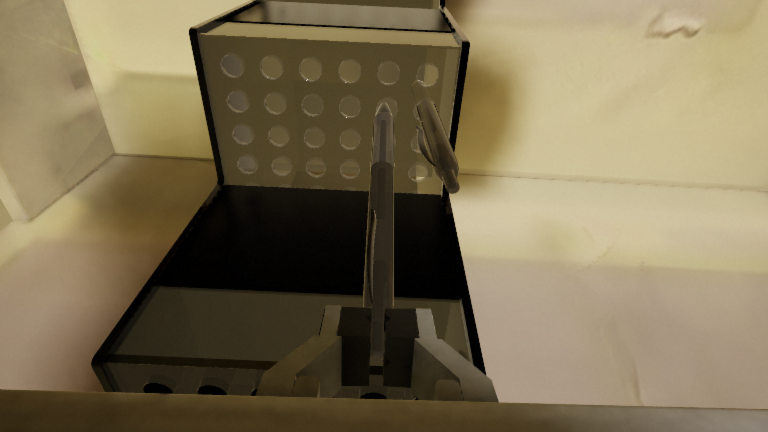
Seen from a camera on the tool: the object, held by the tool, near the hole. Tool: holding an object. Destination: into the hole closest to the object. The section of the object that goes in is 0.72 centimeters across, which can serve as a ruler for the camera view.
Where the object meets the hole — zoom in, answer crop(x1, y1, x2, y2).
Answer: crop(340, 50, 440, 150)
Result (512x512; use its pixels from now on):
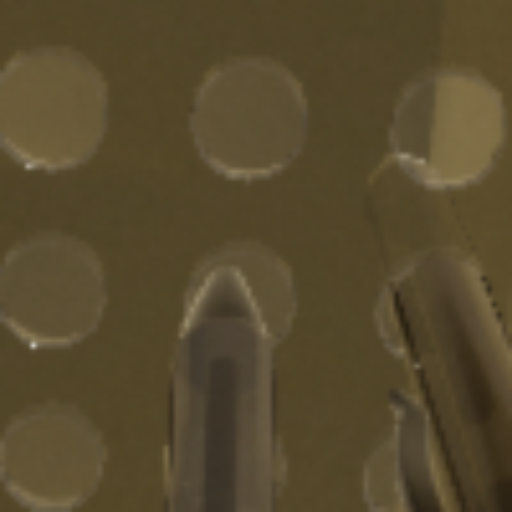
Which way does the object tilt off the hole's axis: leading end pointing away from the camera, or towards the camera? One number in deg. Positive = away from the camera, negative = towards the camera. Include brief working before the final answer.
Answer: Leading end at (226, 276)
30 mm back along its center line: (221, 446)
If it were straight, that would be at (217, 388)
The difference has a component of 60.3 px away from the camera
At about 9.91 px/mm, that's 60.3 / 9.91 = 6.1 mm
Its back end leans asin(6.1 / 30) = 12° that way, so its leading end points towards the camera
=> -12
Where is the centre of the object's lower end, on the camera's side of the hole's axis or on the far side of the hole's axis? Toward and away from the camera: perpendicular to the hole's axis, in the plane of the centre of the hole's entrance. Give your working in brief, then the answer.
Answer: Leading end at (226, 276), hole at (240, 305)
Gap along the axis ≈ 2.6 mm
Pushed straight in, it lands at (226, 268)
Its miss has a component of 35.9 px towards the camera
Scale that way ≈ 9.12 px/mm
Offset = 35.9 / 9.12 = 3.9 mm
=> camera's side
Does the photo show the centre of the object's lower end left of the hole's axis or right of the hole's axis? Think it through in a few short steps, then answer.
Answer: Leading end at (226, 276), hole at (240, 305)
Gap along the axis ≈ 2.6 mm
Pushed straight in, it lands at (226, 268)
Its miss has a component of 16.4 px left
Scale that way ≈ 9.4 px/mm
Offset = 16.4 / 9.4 = 1.7 mm
=> left
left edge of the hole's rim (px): (189, 301)
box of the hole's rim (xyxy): [189, 255, 291, 353]
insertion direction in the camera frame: [0.03, -0.57, 0.82]
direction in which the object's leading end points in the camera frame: [0.02, -0.72, 0.69]
